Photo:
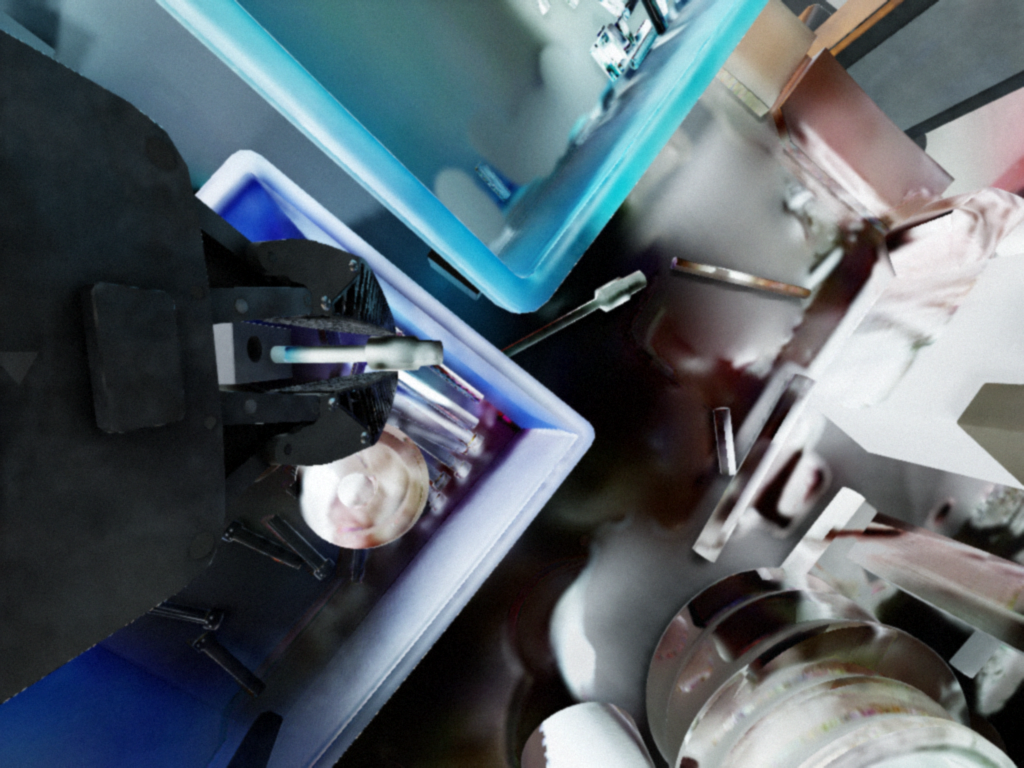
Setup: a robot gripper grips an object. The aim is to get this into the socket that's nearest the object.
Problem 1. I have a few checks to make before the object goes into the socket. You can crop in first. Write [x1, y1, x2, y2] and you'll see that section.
[210, 280, 340, 410]
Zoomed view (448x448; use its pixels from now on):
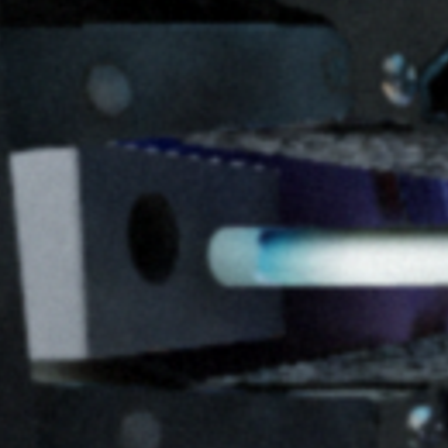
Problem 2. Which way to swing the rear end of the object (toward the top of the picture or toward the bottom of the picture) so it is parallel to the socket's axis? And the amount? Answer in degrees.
1° down
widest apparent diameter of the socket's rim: 94 px
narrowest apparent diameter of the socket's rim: 51 px
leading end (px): (228, 257)
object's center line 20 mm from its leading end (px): (354, 255)
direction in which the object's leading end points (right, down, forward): [-1.00, 0.01, 0.06]
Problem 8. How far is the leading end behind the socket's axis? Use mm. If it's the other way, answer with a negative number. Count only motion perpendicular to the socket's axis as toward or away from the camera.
15.7
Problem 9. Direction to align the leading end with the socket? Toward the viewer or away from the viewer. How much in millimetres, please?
15.7 mm toward
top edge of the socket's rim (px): (151, 190)
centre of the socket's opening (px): (154, 238)
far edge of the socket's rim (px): (179, 238)
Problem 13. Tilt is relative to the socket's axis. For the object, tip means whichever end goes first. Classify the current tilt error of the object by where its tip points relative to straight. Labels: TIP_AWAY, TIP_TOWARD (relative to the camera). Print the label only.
TIP_AWAY
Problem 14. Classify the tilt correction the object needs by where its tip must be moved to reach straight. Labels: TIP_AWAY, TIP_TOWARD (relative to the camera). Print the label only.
TIP_TOWARD
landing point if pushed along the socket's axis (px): (211, 257)
